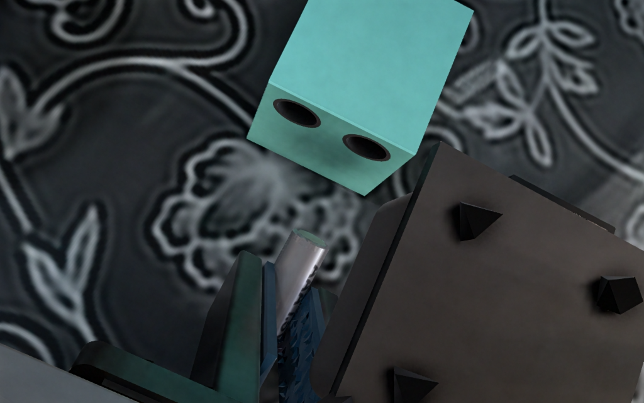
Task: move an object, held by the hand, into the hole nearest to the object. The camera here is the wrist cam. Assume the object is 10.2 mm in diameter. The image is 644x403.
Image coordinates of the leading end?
(312, 236)

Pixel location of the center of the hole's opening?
(366, 148)

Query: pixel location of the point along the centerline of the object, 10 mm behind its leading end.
(293, 271)

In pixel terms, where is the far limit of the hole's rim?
(362, 155)

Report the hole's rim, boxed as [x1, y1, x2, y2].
[346, 136, 386, 159]

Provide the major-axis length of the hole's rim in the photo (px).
43

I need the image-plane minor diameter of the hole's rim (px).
17

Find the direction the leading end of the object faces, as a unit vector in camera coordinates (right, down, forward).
[0.47, -0.87, -0.13]

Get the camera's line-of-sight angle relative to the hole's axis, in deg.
67

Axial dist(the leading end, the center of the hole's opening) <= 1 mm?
no

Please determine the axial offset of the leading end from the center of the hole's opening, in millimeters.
28.4

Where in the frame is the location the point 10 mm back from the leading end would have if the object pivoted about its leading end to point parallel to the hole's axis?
(296, 273)

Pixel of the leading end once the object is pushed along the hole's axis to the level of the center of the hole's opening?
(355, 139)

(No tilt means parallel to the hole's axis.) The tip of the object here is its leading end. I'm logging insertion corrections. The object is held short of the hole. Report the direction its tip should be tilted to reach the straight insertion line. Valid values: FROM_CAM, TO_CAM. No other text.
FROM_CAM

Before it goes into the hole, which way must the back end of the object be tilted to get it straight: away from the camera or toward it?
The back end must be tilted 25° toward the camera.

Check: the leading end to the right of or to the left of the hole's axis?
left

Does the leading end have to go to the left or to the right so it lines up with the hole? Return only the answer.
right

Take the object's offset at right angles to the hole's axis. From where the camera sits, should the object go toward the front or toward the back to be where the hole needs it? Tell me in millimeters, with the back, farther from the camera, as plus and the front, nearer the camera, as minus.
+2.6 mm

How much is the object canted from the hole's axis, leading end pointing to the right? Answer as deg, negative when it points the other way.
5

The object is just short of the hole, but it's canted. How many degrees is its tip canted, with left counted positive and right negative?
-5°
